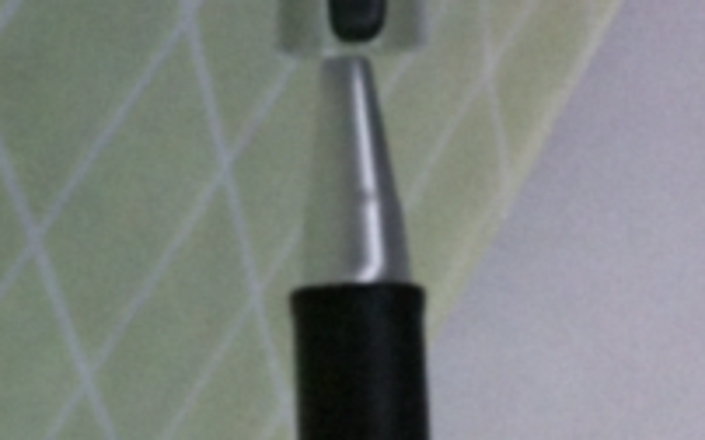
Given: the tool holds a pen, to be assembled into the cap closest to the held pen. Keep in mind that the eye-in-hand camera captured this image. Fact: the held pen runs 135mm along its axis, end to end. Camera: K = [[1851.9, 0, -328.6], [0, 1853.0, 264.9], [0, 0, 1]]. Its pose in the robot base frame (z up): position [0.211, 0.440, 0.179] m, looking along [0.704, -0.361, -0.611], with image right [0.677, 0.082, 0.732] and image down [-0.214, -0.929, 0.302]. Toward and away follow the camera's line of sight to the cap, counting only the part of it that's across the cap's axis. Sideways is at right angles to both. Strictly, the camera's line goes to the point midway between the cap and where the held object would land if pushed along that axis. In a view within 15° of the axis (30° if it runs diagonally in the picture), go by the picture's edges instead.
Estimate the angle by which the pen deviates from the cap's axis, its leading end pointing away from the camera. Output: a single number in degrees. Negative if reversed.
9
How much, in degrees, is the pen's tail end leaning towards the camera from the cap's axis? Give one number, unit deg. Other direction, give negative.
9
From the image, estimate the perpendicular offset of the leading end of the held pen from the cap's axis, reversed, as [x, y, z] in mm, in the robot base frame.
[0.0, 0.1, 0.4]
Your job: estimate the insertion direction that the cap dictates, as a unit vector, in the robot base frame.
[0.18, 0.94, -0.30]
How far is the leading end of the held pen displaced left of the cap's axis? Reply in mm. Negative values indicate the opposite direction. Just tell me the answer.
0.3
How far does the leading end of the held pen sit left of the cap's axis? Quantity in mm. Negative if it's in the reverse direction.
0.3
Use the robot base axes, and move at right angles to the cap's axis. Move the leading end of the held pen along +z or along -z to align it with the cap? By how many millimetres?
+z, 0.4 mm
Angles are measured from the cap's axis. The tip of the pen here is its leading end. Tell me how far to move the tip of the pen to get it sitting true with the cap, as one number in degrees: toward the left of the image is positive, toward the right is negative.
-2°
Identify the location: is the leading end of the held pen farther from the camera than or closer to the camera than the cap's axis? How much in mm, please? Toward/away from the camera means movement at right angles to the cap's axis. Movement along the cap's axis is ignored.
Hard to tell from this view: somewhere between 12.0 mm closer and 2.0 mm farther. I'd look again from closer, or from another side.
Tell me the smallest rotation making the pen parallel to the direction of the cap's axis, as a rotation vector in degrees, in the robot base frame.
[5, 1, 7]
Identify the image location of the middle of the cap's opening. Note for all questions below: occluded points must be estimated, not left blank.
(350, 52)
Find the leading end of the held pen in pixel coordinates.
(344, 59)
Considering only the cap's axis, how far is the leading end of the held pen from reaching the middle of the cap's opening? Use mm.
0.5 mm
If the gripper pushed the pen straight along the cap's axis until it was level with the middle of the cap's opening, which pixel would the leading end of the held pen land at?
(344, 52)
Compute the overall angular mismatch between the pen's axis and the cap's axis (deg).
9°
